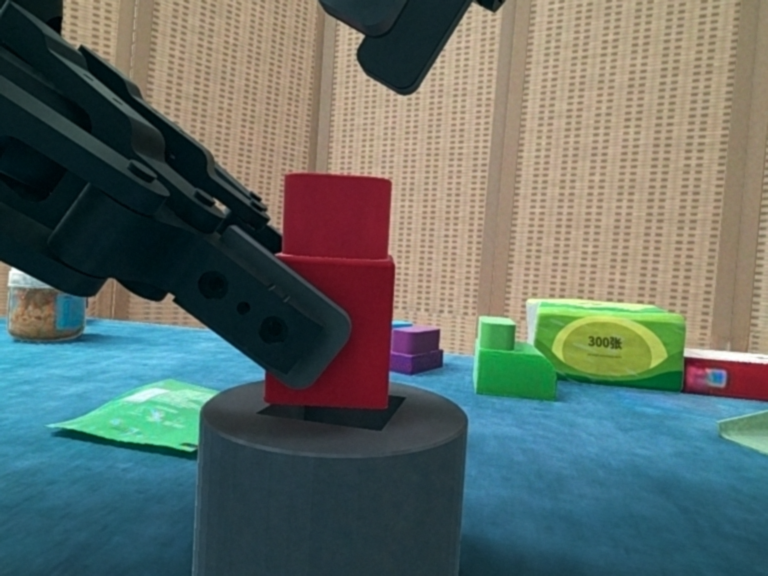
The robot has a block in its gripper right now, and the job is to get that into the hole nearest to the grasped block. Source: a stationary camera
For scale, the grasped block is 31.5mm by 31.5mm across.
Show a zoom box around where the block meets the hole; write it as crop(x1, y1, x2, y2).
crop(90, 110, 540, 560)
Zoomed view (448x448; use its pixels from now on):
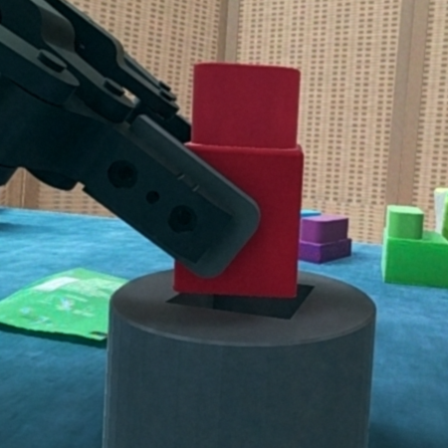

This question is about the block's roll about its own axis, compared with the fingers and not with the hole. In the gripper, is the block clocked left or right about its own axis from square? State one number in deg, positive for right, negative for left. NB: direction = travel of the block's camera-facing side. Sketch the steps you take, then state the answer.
Across its lower end, its midline runs from [186, 271] to [295, 277]
Square in the fingers, that would run from [185, 271] to [295, 276]
So it's rolled about 1° left
Answer: -1

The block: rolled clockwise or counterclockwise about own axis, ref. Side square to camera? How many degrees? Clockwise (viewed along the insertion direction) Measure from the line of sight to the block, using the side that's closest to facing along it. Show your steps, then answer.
Across its lower end, its midline runs from [186, 271] to [295, 277]
Square to the camera, that would run from [185, 273] to [295, 275]
So it's rolled about 5° clockwise
Answer: clockwise, 5°

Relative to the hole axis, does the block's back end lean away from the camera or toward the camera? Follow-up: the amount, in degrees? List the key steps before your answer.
If it were straight, the block would be seen about 76° from end-on
It's seen about 71° from end-on
Its back end leans 76 - 71 = 5° toward the camera, so its lower end points away from the camera
Answer: toward, 5°

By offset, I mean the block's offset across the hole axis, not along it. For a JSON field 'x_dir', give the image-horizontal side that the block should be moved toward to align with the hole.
right

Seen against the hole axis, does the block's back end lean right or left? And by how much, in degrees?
left, 1°

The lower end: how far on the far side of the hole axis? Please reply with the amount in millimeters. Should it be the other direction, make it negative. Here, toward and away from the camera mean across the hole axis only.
-2.8

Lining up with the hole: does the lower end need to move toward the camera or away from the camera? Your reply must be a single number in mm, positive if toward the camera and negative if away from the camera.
-2.8

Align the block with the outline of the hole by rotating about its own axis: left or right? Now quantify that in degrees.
left, 14°

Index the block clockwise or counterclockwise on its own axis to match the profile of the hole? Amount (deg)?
clockwise, 14°
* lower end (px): [240, 274]
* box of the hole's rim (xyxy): [164, 273, 315, 319]
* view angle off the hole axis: 74°
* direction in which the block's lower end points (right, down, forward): [-0.05, 0.99, 0.13]
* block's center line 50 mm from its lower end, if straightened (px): [250, 99]
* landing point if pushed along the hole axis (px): [239, 295]
